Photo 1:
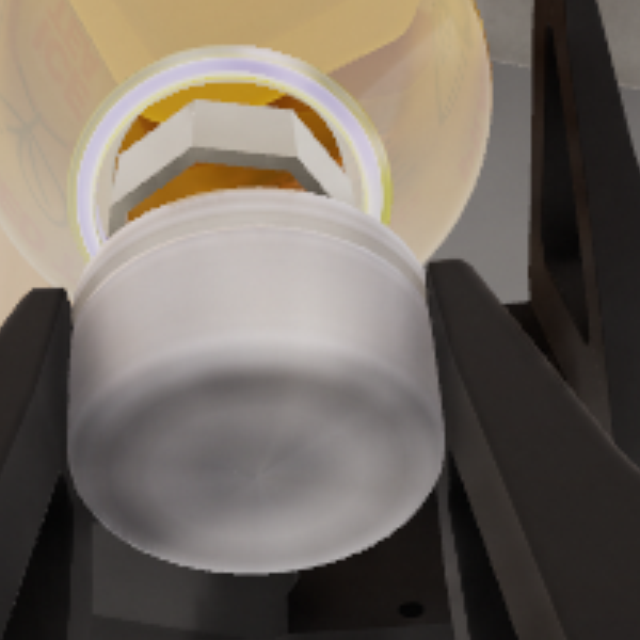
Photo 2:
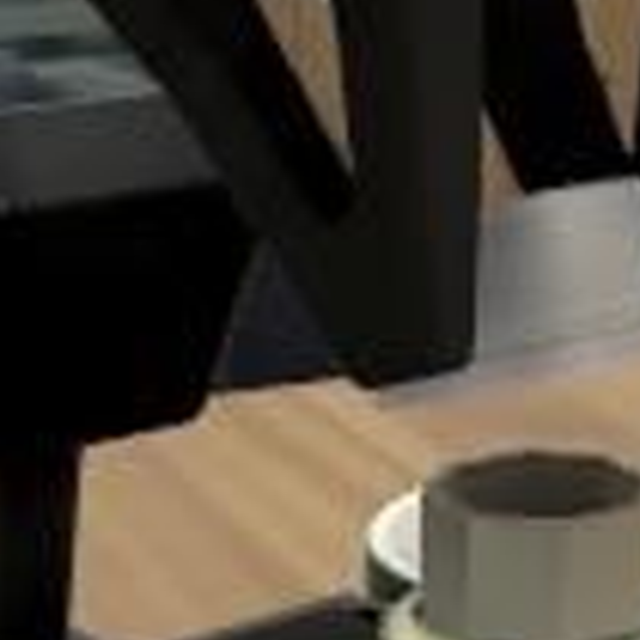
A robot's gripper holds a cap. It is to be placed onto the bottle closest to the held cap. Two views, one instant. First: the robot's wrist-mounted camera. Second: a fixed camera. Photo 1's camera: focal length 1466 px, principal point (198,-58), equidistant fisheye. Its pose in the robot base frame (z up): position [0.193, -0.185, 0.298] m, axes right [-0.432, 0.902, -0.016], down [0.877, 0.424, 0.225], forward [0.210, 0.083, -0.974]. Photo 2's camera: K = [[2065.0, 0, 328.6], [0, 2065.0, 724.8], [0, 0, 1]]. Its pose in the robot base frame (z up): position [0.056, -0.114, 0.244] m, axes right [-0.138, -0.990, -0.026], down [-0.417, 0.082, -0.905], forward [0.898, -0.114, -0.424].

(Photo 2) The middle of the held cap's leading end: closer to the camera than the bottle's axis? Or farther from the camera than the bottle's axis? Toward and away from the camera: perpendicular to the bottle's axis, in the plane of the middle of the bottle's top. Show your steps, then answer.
Photo 2: leading end at (529,378), bottle at (542,484)
Photo 1: leading end at (252,324), bottle at (229,266)
Let g be the gap along the axis, d the offset away from photo 2's camera, and s the offset to the right in photo 2
s ≈ -1.4 mm
In photo 2 it looks 10.0 mm out along the axis: 0.95 g + 0.32 d = 10.0
In photo 1 it looks 1.8 mm across the axis (right is positive): -0.64 d - 0.77 s = 1.8
Solving: g = 10.9 mm, d = -1.1 mm
So: closer
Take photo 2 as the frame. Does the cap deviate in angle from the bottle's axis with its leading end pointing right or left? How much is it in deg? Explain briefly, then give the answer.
Leading end at (529,378)
10 mm back along its center line: (510,273)
If it were straight, that would be at (531,274)
The difference has a component of 21.3 px left
At about 10.69 px/mm, that's 21.3 / 10.69 = 2.0 mm
Its rear end leans asin(2.0 / 10) = 12° that way, so its leading end points right
So: 12 degrees right
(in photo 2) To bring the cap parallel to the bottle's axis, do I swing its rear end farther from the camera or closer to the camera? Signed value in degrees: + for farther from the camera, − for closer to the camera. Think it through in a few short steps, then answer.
If it were straight, the cap would be seen about 74° from end-on
It's seen about 88° from end-on
Its rear end leans 88 - 74 = 14° farther from the camera, so its leading end points closer to the camera
So: -14
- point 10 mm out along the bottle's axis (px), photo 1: (230,318)
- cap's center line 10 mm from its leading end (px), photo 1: (255,415)
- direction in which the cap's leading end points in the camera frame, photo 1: [0.00, -0.51, 0.86]
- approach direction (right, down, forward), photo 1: [0.02, -0.22, 0.97]
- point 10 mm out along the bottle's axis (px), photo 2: (544,385)
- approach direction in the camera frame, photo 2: [0.03, 0.91, 0.42]
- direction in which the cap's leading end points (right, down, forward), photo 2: [0.20, 0.96, 0.18]
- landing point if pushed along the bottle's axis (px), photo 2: (527,488)
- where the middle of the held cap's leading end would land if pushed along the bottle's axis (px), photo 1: (250,267)
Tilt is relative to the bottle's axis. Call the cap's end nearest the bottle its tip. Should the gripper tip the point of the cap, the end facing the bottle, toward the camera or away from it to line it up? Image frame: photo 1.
Away from it
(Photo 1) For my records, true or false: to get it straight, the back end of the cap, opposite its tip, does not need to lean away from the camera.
True
